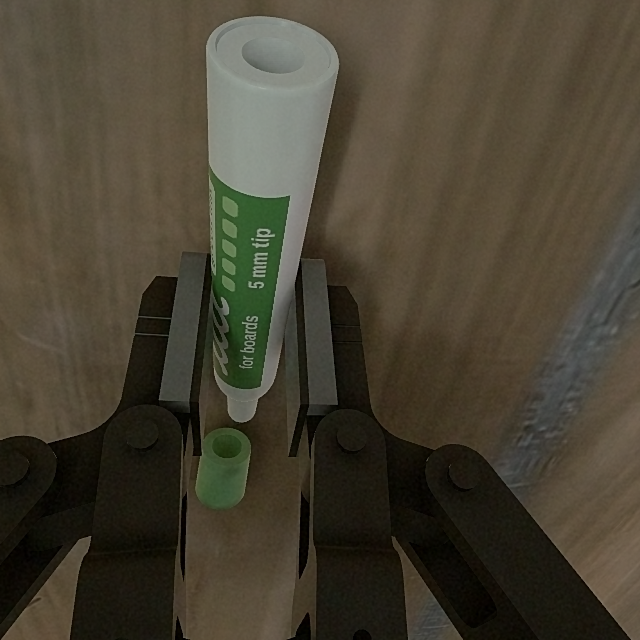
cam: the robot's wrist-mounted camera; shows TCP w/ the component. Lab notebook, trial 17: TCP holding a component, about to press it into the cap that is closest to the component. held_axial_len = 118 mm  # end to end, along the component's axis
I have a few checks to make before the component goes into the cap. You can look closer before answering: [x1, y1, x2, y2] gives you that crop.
[120, 300, 340, 520]
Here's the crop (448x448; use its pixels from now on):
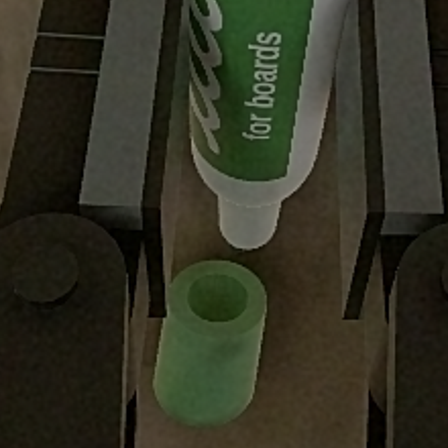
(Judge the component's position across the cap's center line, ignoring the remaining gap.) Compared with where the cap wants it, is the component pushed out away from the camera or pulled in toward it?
Pulled in
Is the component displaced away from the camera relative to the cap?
No
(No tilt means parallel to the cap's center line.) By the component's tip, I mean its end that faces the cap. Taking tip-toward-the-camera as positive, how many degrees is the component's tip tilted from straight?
-16.4 degrees
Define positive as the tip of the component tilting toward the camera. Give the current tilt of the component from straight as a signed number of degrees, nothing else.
-16.4
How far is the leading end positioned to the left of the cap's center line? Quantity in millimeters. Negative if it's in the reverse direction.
-2.2
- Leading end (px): (240, 247)
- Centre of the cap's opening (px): (217, 297)
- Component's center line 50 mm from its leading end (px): (255, 58)
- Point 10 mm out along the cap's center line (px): (224, 256)
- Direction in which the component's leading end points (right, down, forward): [-0.15, 0.57, 0.81]
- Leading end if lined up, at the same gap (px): (228, 229)
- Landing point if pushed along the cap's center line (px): (228, 315)
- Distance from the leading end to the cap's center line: 3.9 mm
